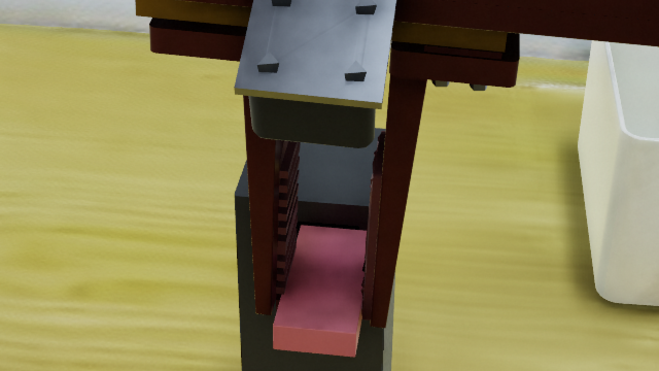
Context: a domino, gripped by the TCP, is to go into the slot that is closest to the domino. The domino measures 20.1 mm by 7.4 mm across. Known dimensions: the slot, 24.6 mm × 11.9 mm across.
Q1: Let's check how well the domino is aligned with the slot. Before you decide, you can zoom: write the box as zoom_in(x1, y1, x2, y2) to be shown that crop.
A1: zoom_in(200, 151, 420, 371)
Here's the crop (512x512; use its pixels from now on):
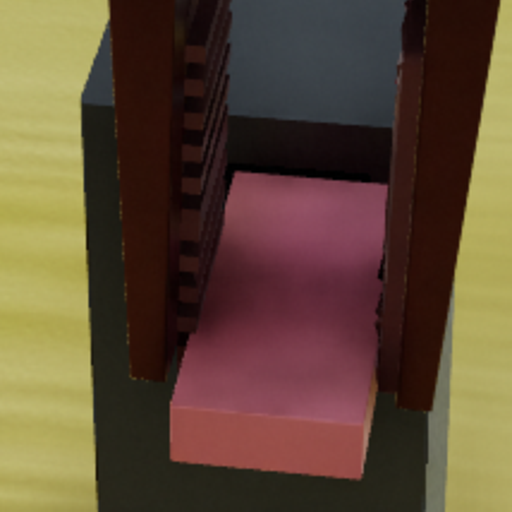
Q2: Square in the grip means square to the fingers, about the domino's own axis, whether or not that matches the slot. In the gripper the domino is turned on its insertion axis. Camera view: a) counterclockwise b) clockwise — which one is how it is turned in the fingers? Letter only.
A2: a
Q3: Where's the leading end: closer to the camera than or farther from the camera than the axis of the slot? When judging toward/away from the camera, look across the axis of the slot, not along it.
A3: Closer
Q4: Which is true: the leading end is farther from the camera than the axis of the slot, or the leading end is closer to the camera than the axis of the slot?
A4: Closer
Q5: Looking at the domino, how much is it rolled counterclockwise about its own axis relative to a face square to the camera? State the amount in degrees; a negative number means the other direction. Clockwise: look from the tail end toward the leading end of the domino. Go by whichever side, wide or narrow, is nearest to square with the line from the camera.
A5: 9
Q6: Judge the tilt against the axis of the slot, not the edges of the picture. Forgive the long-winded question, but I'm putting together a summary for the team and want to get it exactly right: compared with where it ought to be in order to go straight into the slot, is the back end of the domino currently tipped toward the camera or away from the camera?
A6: Toward
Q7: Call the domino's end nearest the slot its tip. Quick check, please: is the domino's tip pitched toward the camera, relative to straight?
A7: No
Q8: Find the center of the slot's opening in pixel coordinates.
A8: (265, 207)
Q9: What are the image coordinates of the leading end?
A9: (319, 204)
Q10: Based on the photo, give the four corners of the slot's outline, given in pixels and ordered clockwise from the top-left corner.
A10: (161, 157), (371, 173), (369, 257), (163, 240)
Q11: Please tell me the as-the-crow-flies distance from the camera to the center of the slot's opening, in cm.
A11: 34.1 cm
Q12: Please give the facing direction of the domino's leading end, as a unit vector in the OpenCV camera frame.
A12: [0.13, -0.51, 0.85]
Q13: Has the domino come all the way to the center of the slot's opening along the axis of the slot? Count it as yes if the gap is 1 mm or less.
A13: Yes
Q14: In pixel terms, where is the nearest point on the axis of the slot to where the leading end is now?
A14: (265, 210)
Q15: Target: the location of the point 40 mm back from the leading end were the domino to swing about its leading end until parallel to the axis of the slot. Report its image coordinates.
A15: (271, 423)
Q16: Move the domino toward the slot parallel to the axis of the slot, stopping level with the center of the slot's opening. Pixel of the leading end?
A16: (320, 201)
